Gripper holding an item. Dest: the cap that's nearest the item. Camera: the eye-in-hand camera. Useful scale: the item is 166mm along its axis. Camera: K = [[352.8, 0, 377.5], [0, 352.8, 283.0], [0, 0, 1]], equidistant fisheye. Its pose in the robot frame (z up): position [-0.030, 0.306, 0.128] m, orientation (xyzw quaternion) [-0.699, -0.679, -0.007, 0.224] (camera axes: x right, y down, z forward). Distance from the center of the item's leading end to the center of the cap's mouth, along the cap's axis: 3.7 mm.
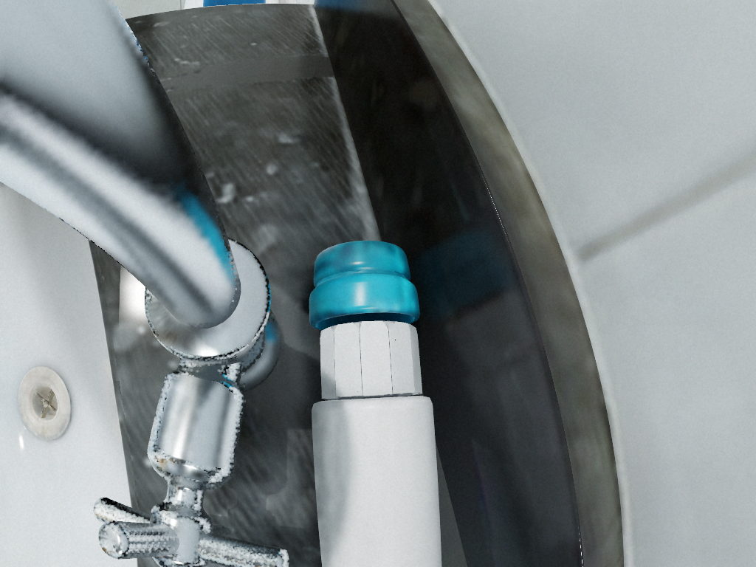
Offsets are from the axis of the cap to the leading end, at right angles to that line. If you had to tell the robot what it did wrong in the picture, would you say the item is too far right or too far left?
I'd say it's too far right.
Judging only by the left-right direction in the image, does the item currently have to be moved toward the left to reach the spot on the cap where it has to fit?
Yes
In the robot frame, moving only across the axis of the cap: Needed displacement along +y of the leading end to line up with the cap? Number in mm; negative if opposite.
0.0
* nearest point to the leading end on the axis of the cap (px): (366, 333)
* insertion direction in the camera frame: [-0.08, -0.95, 0.30]
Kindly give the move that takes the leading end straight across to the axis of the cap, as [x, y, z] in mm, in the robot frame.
[0.0, 0.0, -2.7]
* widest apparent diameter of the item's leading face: 96 px
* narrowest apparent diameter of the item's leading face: 21 px
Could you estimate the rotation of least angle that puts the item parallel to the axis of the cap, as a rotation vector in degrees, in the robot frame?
[0, 2, 2]
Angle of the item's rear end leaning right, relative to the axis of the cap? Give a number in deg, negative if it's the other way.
-1
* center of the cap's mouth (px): (365, 323)
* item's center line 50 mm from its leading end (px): (376, 478)
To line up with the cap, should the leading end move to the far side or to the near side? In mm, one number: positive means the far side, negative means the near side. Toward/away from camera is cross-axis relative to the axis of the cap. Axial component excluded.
2.6
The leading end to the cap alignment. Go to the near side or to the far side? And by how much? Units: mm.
far side, 2.6 mm
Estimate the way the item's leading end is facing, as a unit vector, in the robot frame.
[-1.00, 0.04, -0.04]
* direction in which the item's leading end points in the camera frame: [-0.06, -0.94, 0.35]
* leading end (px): (368, 332)
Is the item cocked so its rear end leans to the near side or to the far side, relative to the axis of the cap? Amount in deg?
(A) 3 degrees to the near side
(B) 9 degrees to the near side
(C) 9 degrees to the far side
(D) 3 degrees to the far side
A
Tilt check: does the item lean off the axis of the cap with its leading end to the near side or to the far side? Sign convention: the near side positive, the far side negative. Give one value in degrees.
-3
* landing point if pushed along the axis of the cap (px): (367, 322)
